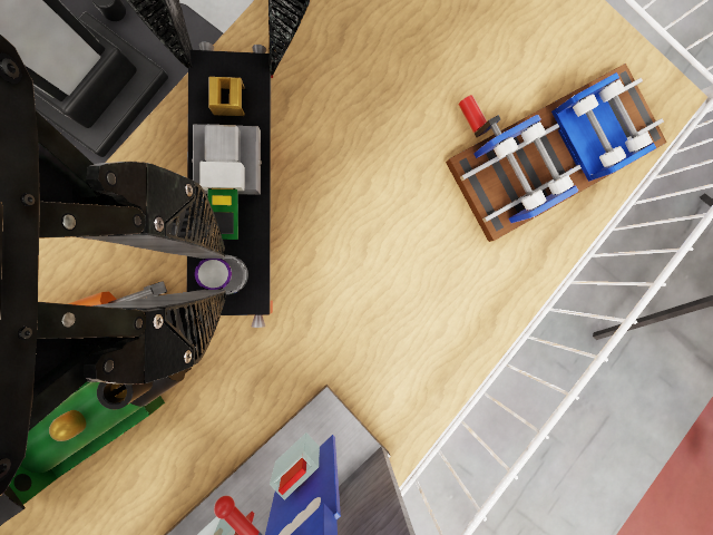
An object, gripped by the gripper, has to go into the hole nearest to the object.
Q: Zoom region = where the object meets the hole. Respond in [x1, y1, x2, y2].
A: [160, 210, 280, 330]
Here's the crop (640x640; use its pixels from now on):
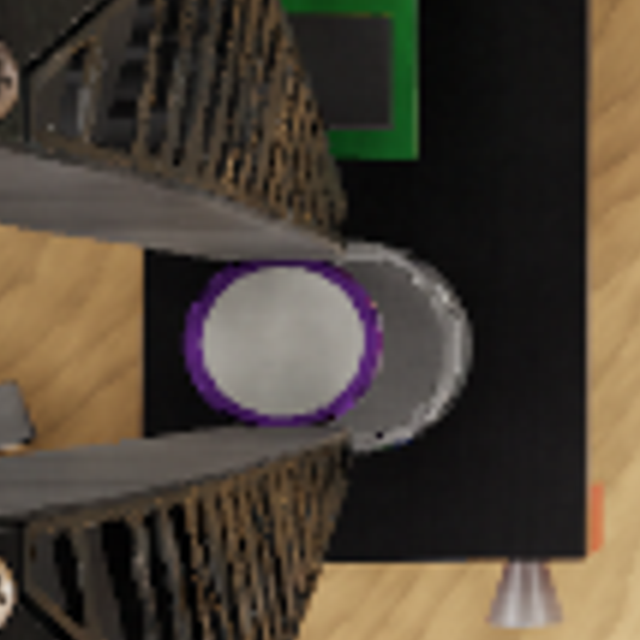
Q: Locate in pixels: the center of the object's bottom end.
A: [289, 342]
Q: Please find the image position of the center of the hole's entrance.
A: [350, 347]
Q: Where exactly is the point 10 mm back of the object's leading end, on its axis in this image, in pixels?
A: [283, 341]
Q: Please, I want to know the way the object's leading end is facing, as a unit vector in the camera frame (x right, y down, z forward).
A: [-0.30, 0.03, 0.95]
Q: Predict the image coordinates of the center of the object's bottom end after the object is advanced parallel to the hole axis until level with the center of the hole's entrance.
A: [321, 342]
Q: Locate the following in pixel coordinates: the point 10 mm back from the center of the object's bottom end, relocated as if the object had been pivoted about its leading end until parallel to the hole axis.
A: [259, 343]
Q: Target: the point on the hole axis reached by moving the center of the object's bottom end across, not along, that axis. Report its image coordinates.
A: [320, 348]
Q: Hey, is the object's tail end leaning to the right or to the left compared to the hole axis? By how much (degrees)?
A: right, 13°
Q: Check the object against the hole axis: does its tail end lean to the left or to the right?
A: right
